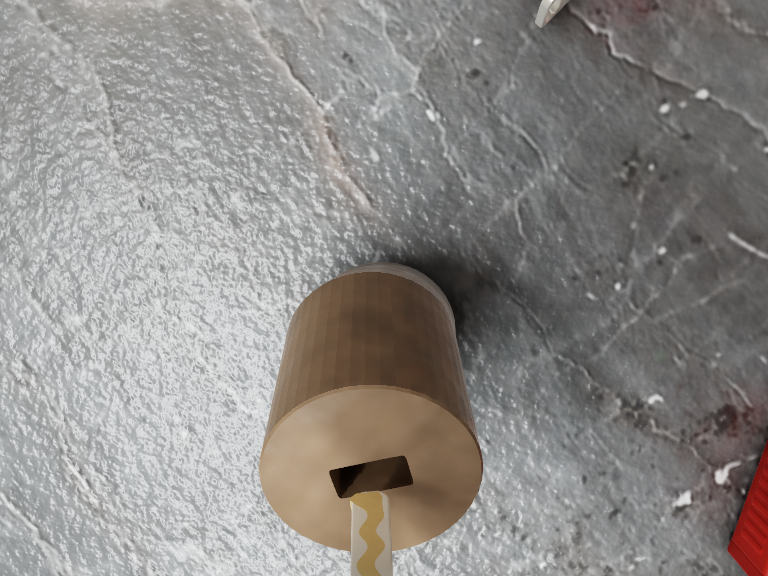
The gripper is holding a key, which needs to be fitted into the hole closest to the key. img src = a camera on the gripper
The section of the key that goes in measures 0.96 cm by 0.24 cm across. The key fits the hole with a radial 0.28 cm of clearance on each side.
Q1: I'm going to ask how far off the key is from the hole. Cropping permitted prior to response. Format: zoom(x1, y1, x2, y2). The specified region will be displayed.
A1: zoom(270, 386, 460, 576)
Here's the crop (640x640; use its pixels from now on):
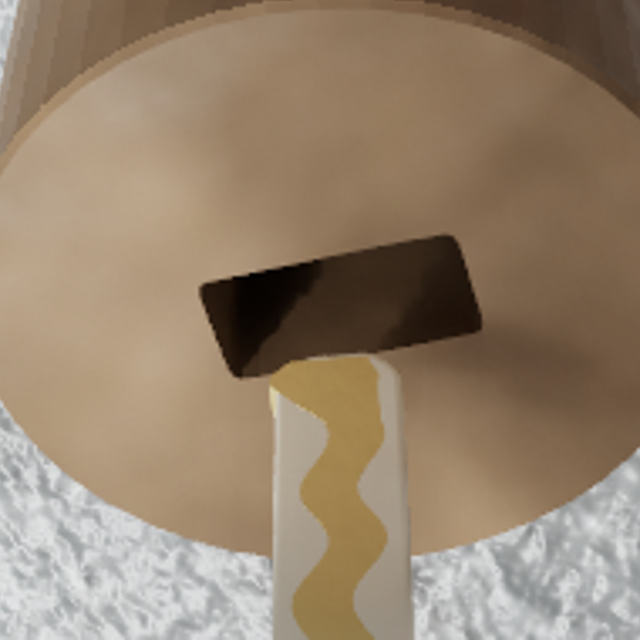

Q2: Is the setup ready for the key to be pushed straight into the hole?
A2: Not yet. Turn the key 10 deg counterclockwise, as seen from its tail end. Then guide it straight in.
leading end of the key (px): [334, 367]
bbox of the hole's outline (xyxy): [194, 230, 486, 382]
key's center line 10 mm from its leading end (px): [336, 513]
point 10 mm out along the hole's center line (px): [342, 445]
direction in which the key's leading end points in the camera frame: [-0.03, -0.47, 0.88]
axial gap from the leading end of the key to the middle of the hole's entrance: 0.45 cm
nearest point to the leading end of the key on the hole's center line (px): [341, 367]
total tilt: 1 deg
